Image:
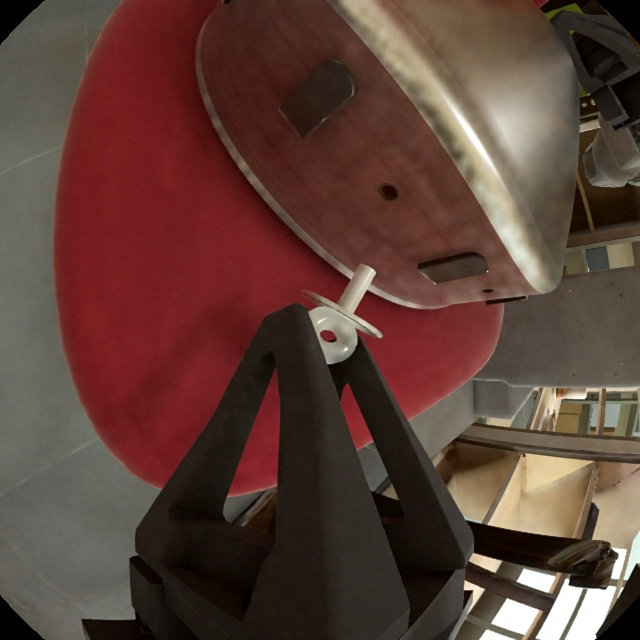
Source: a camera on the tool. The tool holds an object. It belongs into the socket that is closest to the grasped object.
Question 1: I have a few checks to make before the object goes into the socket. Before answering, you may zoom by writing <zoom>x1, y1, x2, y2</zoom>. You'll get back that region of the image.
<zoom>270, 170, 480, 380</zoom>
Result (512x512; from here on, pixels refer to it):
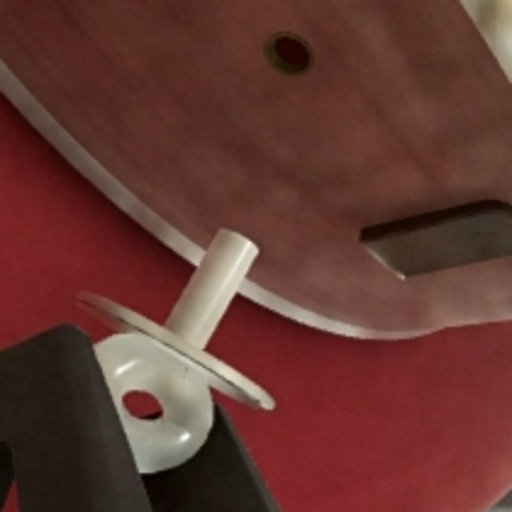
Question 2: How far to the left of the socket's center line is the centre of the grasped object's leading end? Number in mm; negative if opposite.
-5.2
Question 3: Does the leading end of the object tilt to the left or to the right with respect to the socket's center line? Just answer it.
right
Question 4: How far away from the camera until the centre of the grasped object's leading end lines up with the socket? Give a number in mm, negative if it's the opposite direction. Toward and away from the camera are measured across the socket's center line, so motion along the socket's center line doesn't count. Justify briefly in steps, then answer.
Leading end at [238, 240], socket at [288, 55]
Gap along the axis ≈ 33.0 mm
Pushed straight in, it lands at [313, 84]
Its miss has a component of 14.3 px further from the camera
Scale that way ≈ 4.99 px/mm
Offset = 14.3 / 4.99 = 2.9 mm
Final answer: -2.9
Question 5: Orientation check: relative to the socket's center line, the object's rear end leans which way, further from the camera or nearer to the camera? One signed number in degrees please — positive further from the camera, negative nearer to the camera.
22
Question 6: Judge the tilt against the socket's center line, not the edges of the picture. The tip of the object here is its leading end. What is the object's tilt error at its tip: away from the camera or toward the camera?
The tip is off by 22° toward the camera.
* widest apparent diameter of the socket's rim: 43 px
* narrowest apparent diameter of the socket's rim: 32 px
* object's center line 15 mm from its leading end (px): [178, 345]
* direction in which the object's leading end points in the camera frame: [0.50, -0.87, 0.01]
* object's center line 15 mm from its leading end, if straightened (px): [190, 337]
